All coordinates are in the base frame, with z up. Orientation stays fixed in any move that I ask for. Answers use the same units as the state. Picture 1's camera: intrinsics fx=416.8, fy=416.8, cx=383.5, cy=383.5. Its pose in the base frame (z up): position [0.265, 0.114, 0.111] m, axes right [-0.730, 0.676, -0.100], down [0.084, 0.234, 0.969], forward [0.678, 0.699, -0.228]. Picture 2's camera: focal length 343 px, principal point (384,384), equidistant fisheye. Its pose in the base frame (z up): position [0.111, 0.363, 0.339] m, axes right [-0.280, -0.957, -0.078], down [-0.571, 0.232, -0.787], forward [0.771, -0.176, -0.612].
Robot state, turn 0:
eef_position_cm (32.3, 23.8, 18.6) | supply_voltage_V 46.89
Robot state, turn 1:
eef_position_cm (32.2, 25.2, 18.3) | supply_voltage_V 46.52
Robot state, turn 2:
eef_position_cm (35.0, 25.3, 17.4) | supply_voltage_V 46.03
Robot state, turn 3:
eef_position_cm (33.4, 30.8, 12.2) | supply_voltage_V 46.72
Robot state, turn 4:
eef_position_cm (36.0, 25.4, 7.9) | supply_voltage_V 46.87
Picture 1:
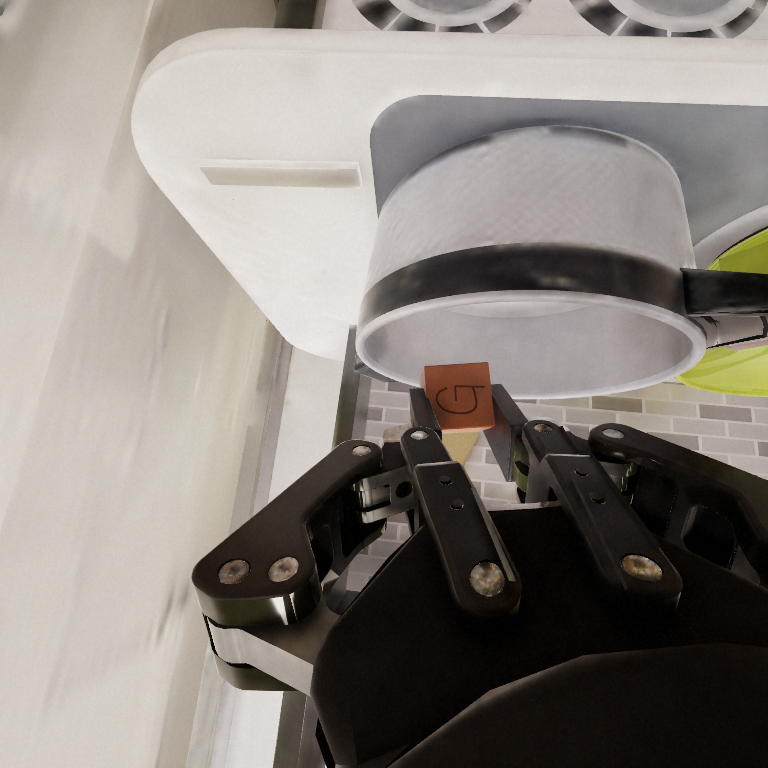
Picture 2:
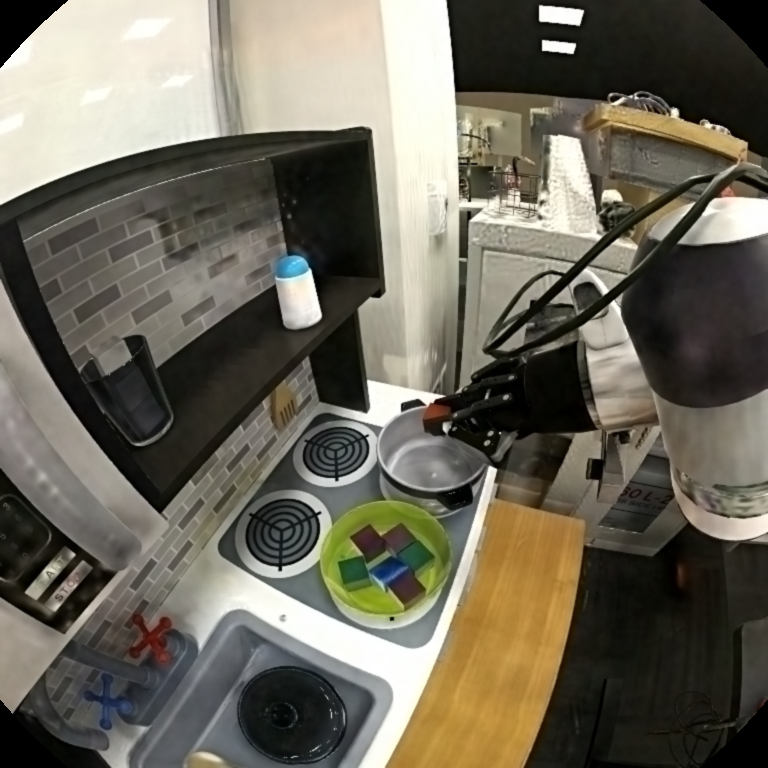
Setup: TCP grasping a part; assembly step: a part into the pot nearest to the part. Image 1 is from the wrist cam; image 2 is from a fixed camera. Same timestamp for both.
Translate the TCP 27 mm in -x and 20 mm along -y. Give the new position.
(33.3, 23.4, 7.9)
